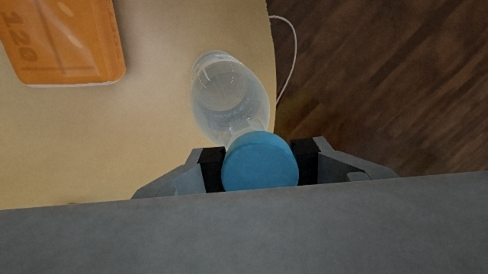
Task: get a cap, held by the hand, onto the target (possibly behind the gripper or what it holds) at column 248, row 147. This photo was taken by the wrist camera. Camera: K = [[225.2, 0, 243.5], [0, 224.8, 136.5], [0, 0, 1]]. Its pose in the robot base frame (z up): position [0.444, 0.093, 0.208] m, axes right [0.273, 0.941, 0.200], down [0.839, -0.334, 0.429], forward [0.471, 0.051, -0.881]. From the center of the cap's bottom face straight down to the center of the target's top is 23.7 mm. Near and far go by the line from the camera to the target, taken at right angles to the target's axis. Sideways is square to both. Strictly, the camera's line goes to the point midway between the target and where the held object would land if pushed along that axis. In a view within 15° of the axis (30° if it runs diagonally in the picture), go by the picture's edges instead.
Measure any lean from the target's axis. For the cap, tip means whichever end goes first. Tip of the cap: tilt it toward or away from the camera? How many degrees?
Toward, 13°
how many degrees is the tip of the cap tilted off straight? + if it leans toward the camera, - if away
-13°
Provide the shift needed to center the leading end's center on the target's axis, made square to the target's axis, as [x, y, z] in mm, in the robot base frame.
[4.8, -0.6, 0.0]
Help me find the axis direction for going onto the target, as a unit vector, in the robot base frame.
[0.00, 0.00, -1.00]
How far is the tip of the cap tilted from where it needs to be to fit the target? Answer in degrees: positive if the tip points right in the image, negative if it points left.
+9°
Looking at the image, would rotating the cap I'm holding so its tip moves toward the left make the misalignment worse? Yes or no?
No
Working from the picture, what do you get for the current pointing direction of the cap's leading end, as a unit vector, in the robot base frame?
[0.20, 0.19, -0.96]
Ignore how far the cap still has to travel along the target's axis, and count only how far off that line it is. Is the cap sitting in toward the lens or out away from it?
in
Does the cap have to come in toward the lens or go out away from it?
out
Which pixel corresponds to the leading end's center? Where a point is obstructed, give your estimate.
(258, 162)
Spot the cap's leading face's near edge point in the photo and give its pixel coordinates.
(245, 132)
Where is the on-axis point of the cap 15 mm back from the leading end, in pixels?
(259, 178)
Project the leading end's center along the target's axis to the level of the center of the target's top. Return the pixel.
(247, 139)
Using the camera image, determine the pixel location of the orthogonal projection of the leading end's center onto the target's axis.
(260, 170)
